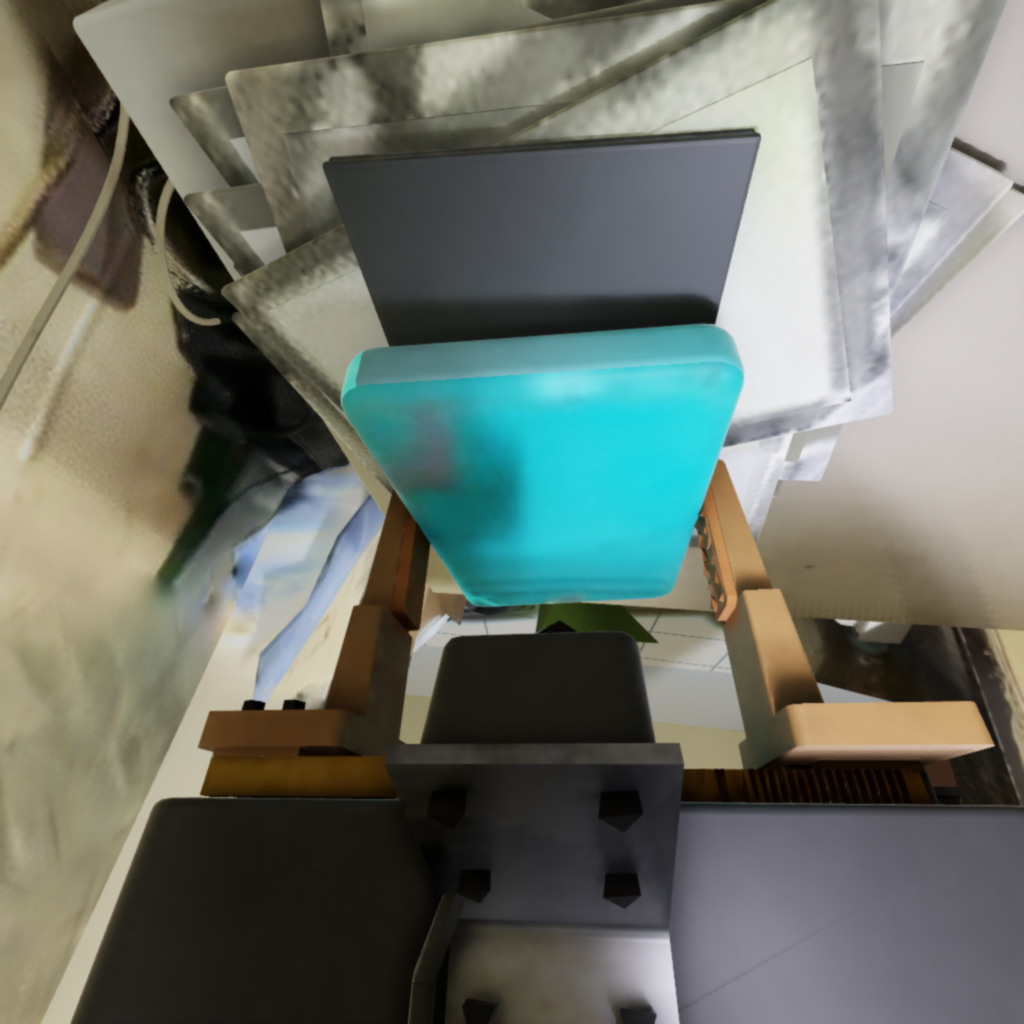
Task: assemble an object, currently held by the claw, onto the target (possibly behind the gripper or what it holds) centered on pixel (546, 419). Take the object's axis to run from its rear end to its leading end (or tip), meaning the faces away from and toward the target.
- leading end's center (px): x=556, y=491
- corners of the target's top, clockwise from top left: x=316, y=162, x=767, y=132, x=661, y=547, x=457, y=535
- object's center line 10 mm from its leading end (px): x=557, y=525
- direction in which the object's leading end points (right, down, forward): [0.01, -0.87, 0.50]
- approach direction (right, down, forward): [0.14, -0.83, 0.54]
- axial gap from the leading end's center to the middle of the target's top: 8 mm
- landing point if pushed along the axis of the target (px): x=558, y=466
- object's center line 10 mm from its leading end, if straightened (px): x=552, y=523
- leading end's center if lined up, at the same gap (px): x=542, y=445
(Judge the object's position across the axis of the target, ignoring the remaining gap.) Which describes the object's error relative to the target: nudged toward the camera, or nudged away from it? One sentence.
It's nudged away from the camera.
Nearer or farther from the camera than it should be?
farther
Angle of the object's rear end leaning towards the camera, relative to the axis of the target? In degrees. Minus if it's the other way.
-3
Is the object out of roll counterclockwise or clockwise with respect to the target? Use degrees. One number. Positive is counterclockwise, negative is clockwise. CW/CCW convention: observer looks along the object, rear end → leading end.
2
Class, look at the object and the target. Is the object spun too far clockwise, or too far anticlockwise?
anticlockwise
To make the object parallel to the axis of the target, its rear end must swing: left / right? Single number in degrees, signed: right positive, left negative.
-7
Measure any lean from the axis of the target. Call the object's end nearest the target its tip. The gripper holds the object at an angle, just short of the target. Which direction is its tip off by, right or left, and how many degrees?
Left, 7 degrees
